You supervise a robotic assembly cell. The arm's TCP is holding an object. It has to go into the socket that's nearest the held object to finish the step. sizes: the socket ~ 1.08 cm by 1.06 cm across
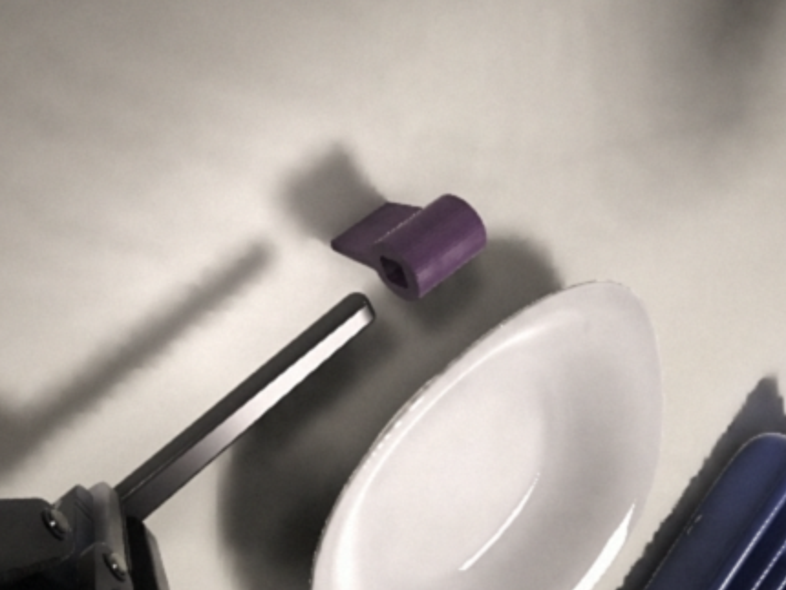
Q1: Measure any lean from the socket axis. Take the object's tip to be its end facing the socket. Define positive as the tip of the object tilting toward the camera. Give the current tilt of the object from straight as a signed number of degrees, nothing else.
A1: 3

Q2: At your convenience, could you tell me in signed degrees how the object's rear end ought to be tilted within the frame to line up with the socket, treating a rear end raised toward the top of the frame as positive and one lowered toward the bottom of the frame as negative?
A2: +3°

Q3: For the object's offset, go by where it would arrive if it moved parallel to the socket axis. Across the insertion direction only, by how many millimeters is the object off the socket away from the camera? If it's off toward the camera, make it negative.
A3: +4 mm

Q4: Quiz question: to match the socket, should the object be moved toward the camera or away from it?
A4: Toward it

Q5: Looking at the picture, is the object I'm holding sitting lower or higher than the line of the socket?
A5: lower
